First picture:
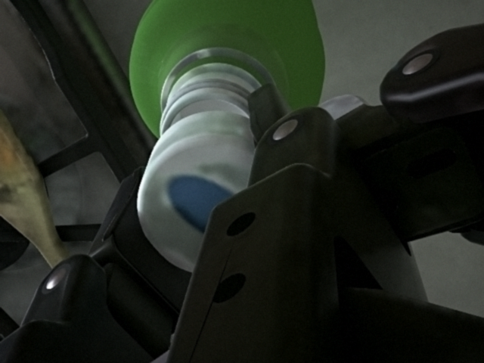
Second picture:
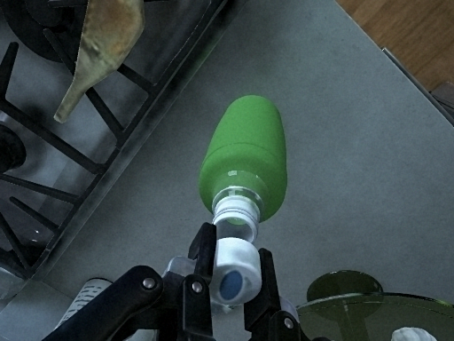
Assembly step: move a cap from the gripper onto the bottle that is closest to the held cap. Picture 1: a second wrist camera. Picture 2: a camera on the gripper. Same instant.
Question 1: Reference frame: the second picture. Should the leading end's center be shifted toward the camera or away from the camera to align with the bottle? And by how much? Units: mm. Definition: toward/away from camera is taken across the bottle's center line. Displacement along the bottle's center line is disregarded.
2.4 mm toward

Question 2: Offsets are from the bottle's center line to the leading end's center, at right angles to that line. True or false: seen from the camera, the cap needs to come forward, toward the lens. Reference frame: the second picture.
True

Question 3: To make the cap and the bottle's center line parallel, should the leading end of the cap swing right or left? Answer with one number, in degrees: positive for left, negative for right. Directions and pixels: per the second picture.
-5.8

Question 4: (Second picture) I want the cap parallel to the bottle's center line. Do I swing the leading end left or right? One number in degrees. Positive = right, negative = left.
5.8

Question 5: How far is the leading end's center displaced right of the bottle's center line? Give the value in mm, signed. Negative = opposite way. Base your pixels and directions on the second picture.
0.6

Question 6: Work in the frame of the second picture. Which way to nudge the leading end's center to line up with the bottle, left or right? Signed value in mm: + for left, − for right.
0.6
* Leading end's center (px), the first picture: [217, 177]
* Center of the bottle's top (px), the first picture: [212, 143]
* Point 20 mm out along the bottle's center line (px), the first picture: [205, 181]
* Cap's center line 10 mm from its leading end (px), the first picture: [215, 196]
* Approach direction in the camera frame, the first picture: [0.03, -0.47, 0.88]
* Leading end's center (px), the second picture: [231, 259]
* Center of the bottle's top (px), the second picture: [233, 234]
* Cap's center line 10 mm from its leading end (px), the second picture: [231, 274]
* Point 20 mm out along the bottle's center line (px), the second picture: [229, 260]
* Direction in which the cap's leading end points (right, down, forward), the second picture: [0.02, -0.47, 0.88]
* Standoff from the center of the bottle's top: 16.7 mm
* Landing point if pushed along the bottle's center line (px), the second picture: [234, 238]
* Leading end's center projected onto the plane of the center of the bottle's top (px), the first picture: [222, 146]
